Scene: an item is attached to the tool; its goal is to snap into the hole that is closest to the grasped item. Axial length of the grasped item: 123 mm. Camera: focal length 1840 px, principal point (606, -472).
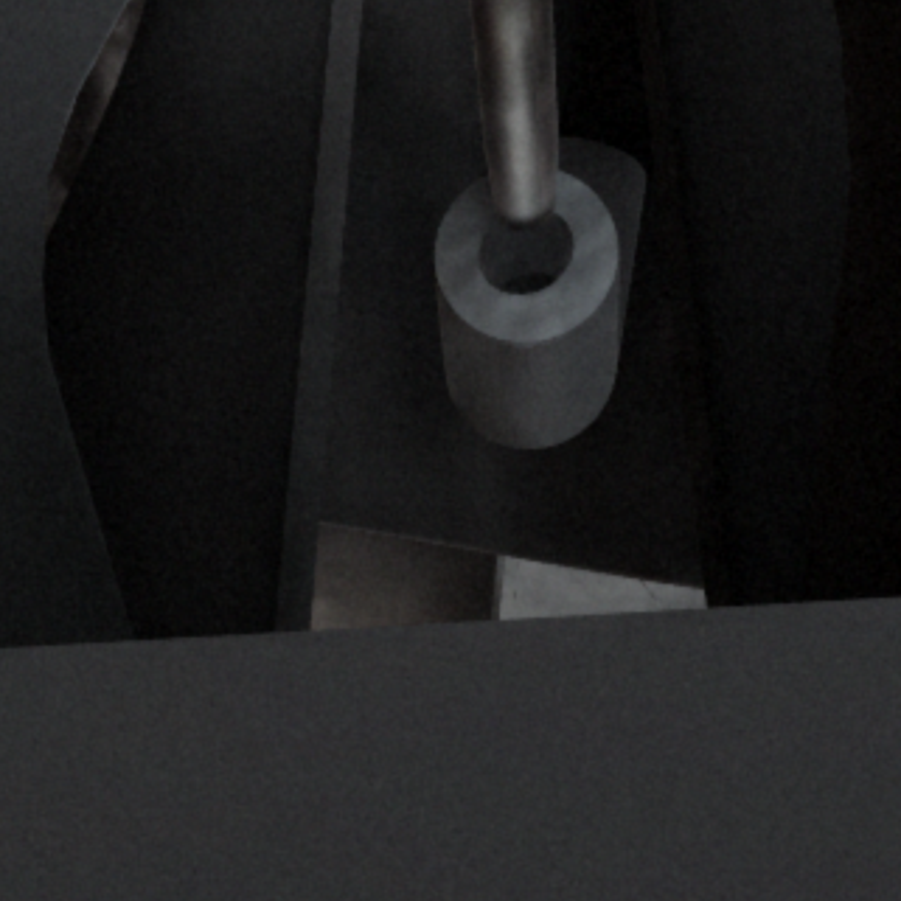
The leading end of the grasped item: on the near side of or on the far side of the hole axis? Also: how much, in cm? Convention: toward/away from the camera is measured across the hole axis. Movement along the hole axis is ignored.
0.30 cm to the far side

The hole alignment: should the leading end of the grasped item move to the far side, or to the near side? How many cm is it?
0.30 cm to the near side

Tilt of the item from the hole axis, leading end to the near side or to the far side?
far side

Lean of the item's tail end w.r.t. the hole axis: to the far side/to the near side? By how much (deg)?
3 degrees to the near side
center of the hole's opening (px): (526, 250)
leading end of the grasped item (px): (526, 207)
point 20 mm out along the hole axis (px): (520, 120)
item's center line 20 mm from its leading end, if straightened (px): (520, 74)
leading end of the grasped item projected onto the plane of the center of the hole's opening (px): (526, 215)
